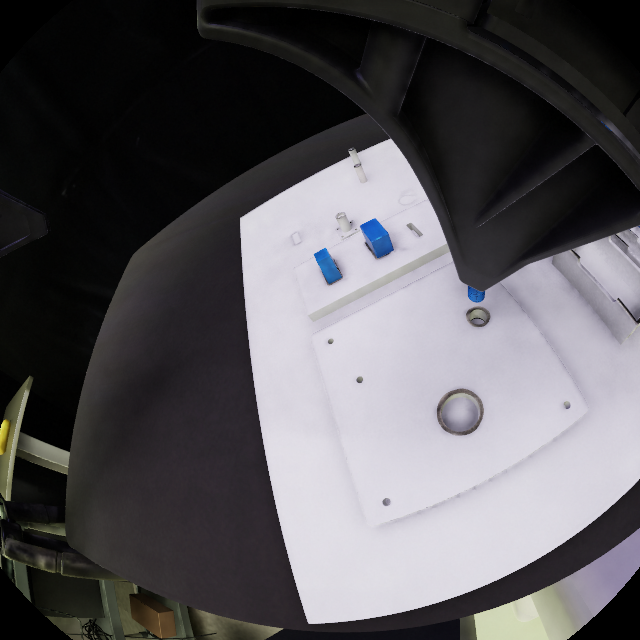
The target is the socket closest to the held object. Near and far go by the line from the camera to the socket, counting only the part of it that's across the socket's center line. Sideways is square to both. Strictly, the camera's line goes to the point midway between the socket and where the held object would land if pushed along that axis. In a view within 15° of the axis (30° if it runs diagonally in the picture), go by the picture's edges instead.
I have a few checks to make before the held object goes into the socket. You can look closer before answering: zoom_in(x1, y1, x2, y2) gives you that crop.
zoom_in(430, 260, 530, 360)
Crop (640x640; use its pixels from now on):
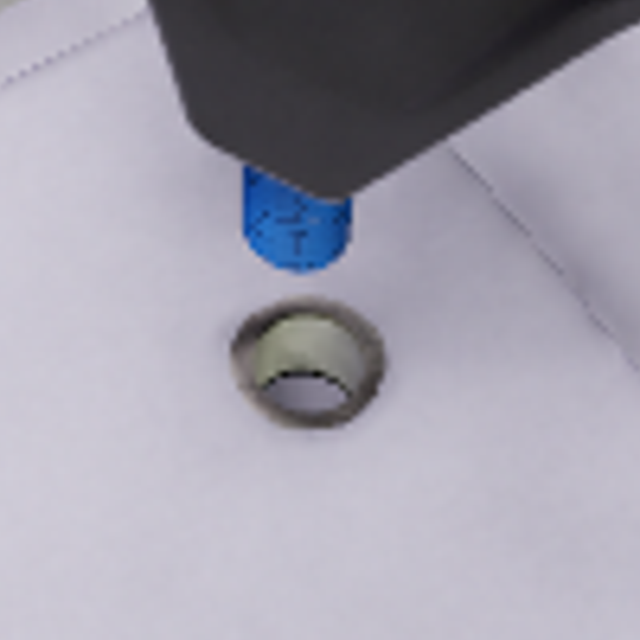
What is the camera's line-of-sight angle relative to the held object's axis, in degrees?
36°
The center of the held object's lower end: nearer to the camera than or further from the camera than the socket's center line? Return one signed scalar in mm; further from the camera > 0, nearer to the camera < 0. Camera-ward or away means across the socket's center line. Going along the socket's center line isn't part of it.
0.8
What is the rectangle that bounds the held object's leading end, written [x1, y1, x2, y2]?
[242, 185, 350, 276]
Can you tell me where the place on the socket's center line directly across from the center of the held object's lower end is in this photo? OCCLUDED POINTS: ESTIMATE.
(317, 240)
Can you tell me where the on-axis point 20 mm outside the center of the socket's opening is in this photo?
(319, 209)
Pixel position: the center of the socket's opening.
(308, 361)
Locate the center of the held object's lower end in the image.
(296, 229)
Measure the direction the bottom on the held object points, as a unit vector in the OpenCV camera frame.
[0.43, 0.52, 0.74]
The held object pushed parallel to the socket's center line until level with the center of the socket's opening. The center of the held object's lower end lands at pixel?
(289, 351)
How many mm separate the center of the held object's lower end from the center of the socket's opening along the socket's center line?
16.3 mm
